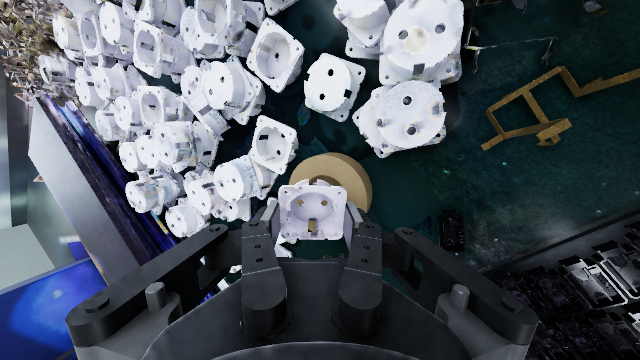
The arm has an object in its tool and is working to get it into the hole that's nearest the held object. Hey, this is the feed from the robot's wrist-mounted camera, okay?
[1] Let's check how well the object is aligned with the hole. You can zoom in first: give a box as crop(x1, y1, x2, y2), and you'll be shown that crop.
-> crop(250, 130, 370, 250)
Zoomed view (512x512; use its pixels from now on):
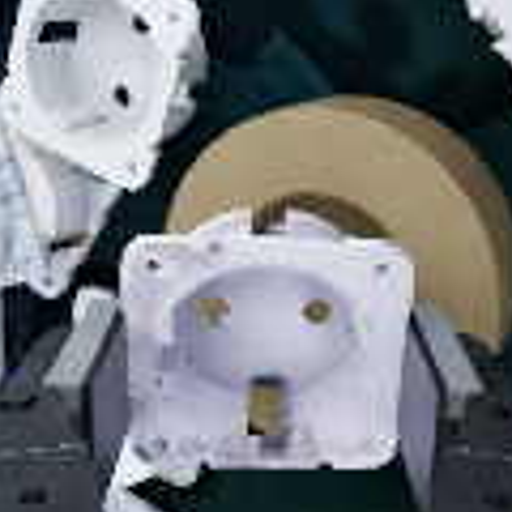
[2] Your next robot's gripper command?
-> Tilt the object's rear end 25° to the left and 10° toward the top of the picture, pivoting on its leading end. Shift the object 4.0 mm toward the bottom of the picture. Then slide it straight in.
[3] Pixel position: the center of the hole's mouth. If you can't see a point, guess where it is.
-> (316, 289)
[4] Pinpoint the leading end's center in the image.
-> (266, 306)
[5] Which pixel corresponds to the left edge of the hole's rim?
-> (228, 277)
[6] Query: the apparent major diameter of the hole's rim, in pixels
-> 200 px
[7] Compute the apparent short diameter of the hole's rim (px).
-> 173 px
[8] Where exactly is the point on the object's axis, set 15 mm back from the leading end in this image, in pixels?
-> (265, 350)
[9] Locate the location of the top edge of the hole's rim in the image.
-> (317, 192)
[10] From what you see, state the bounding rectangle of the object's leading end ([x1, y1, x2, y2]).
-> [155, 206, 376, 397]
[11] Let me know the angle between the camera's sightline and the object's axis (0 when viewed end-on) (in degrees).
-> 30°
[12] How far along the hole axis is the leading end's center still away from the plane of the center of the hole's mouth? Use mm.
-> 23.7 mm
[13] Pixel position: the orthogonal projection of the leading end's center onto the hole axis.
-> (267, 327)
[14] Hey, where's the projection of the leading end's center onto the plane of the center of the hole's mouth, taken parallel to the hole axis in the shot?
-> (315, 271)
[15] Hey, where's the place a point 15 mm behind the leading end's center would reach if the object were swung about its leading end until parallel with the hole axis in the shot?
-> (227, 333)
